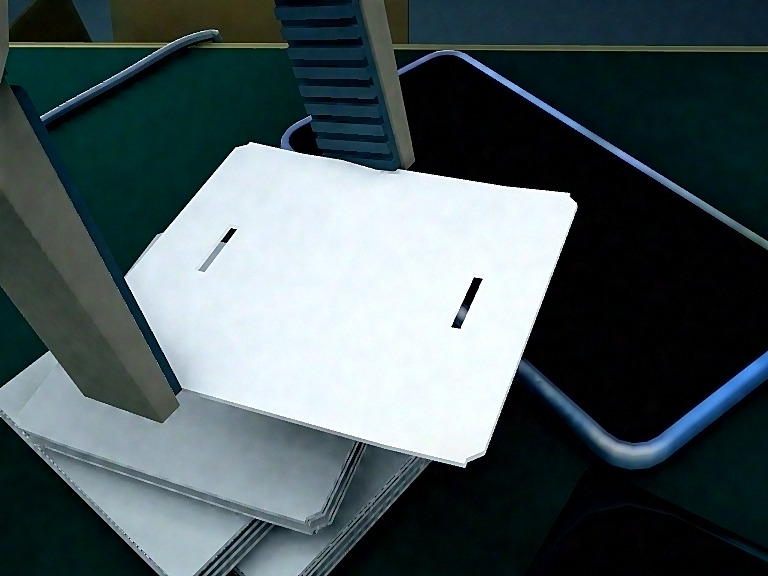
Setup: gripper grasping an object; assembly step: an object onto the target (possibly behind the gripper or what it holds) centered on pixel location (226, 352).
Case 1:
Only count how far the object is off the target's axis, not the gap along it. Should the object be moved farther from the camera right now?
Yes

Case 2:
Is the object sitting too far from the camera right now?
No

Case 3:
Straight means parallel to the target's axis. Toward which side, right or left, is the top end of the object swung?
right

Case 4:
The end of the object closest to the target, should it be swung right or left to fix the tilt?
It should be swung right.

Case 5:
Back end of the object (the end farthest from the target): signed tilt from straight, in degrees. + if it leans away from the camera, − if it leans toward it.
3°

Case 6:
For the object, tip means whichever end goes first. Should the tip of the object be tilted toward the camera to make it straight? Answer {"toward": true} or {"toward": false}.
{"toward": false}
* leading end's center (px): [336, 277]
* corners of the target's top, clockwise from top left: [162, 226], [431, 283], [315, 527], [8, 426]
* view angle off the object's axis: 47°
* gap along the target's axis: 36.4 mm
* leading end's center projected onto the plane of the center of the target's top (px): [363, 388]
